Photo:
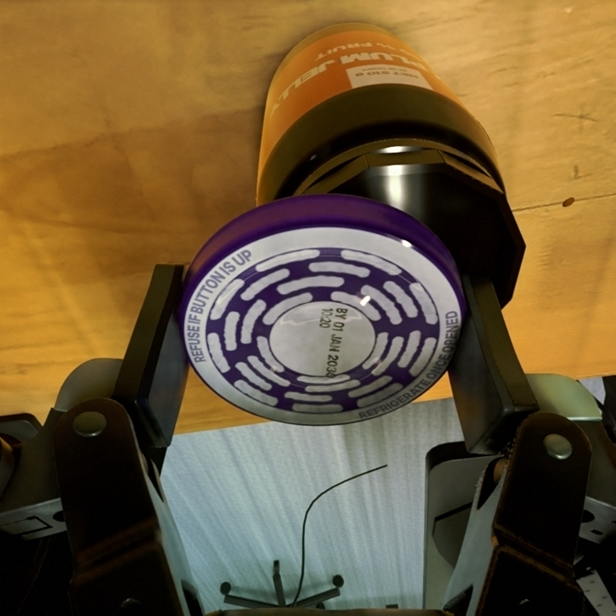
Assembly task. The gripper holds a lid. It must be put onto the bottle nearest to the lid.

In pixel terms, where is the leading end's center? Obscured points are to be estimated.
(321, 316)
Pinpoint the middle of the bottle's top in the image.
(397, 281)
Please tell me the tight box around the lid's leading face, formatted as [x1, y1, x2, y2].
[181, 191, 460, 402]
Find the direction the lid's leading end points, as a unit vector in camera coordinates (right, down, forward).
[-0.01, -0.66, 0.75]
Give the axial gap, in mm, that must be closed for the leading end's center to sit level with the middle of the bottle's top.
3.6 mm
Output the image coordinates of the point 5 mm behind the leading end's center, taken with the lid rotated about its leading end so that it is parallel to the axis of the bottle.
(322, 330)
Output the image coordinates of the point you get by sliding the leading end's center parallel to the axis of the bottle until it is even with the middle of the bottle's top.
(320, 307)
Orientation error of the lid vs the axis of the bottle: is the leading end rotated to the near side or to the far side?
Near side
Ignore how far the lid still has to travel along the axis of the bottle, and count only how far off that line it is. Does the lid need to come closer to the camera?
Yes.
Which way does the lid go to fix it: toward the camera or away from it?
Toward the camera, 3.6 mm.
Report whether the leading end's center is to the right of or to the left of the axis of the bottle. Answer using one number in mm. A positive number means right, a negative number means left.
-19.5
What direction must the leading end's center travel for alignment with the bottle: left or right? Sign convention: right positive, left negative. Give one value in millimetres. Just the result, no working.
19.5
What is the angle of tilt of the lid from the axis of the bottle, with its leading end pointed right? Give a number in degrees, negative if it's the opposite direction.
1
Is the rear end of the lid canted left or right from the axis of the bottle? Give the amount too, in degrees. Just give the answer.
Left, 1°
